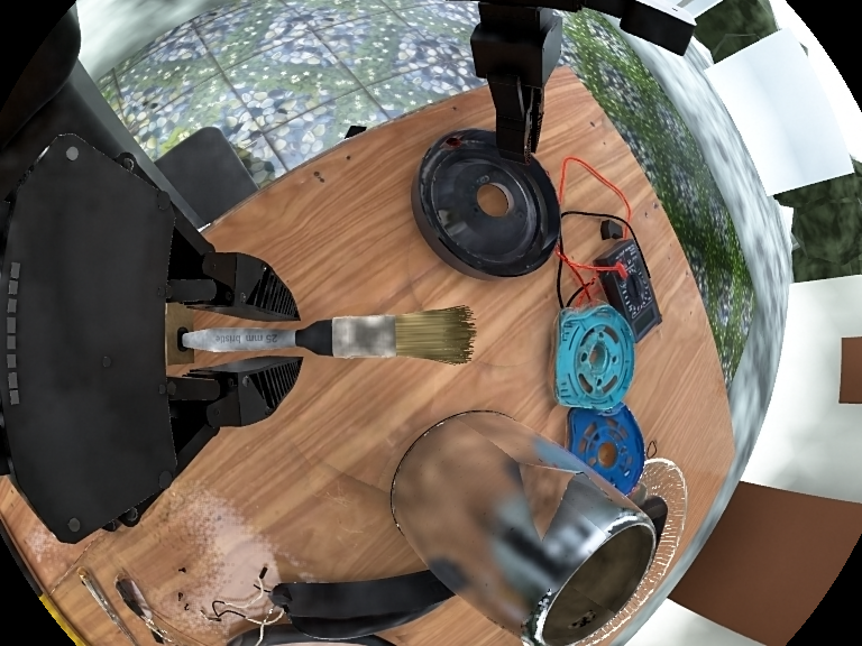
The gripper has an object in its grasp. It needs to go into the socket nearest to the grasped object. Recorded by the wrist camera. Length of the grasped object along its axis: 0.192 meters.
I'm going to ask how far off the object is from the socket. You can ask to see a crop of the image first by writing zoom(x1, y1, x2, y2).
zoom(130, 280, 250, 400)
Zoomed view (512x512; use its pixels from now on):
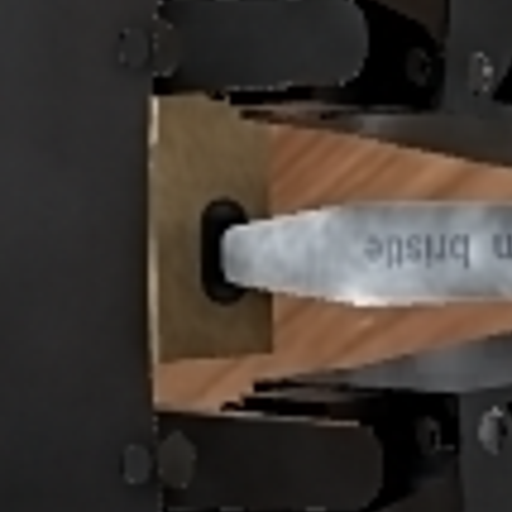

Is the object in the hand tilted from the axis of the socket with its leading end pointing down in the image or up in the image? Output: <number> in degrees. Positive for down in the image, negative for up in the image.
-1

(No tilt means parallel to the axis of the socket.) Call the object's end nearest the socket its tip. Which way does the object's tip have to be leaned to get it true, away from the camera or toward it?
Away

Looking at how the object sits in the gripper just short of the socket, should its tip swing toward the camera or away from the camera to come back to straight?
Its tip should swing 6° away from the camera.

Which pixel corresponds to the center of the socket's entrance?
[224, 251]

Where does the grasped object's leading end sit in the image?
[235, 255]

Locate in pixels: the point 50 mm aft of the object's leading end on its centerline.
[458, 252]

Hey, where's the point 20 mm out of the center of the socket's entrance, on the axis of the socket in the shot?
[294, 249]

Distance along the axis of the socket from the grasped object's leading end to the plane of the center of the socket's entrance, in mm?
3 mm

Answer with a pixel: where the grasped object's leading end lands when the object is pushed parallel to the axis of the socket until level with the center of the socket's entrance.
[225, 255]

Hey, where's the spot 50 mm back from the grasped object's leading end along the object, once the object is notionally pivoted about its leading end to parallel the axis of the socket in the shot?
[432, 248]

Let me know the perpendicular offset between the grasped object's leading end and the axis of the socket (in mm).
1 mm
